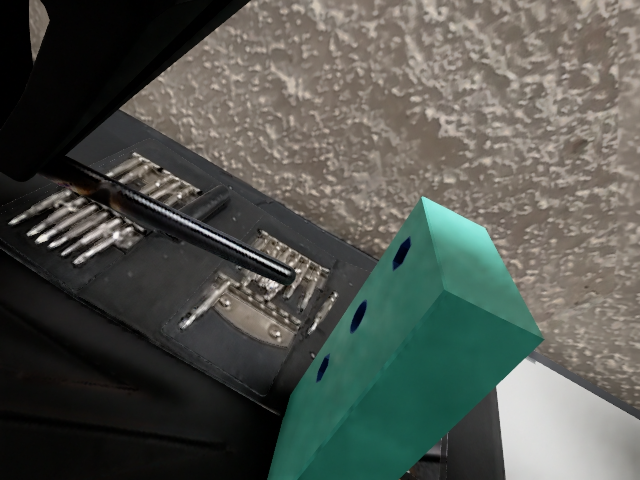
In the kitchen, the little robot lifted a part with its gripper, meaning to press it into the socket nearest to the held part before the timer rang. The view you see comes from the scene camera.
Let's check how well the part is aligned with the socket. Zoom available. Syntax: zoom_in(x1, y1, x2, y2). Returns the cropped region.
zoom_in(170, 170, 420, 420)
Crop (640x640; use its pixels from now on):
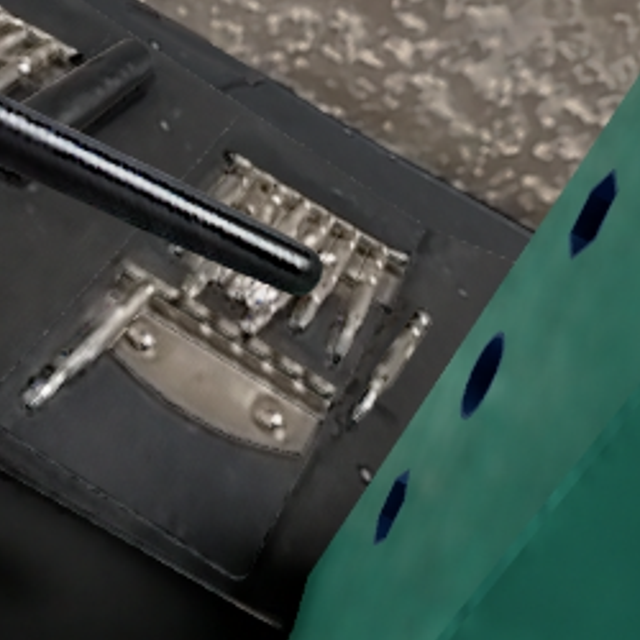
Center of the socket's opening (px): [482, 374]
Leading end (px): [321, 280]
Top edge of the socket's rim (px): [499, 335]
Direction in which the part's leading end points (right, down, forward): [0.90, 0.43, 0.07]
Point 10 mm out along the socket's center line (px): [400, 335]
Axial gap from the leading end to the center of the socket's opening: 20.4 mm
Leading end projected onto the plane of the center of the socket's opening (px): [492, 362]

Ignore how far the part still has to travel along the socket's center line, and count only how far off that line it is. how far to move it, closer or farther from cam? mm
farther, 1.8 mm

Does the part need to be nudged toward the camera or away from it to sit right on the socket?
Away from it
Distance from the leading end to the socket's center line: 2.5 mm
